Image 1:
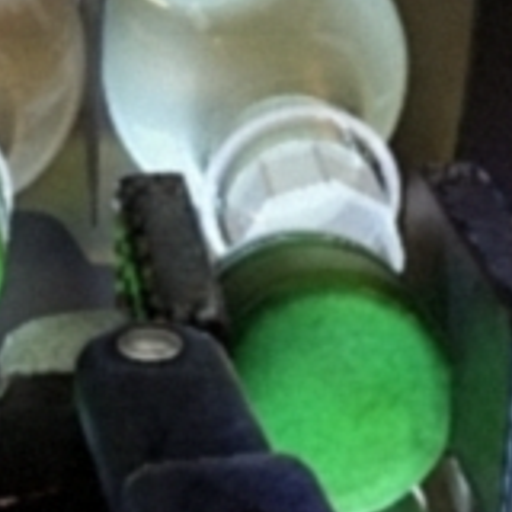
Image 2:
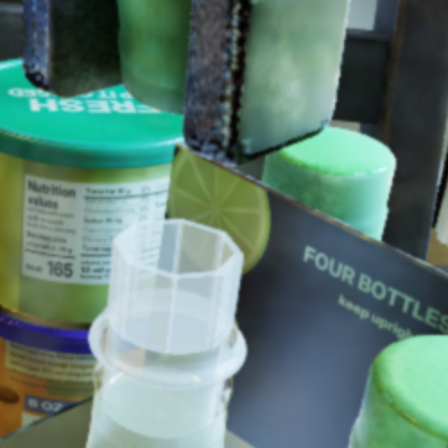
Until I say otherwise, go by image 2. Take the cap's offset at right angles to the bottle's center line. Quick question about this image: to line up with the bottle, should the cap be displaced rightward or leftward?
It should be displaced leftward.

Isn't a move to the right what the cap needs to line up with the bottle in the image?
No

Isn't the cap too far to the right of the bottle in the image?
Yes

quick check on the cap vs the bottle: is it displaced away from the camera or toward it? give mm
toward the camera, 9 mm

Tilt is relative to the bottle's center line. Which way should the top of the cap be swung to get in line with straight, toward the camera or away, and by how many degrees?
Away from the camera, 9°

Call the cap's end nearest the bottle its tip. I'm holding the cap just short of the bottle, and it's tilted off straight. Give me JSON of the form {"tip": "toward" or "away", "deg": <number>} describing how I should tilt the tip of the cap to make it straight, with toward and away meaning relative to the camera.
{"tip": "toward", "deg": 9}

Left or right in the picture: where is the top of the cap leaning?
Left
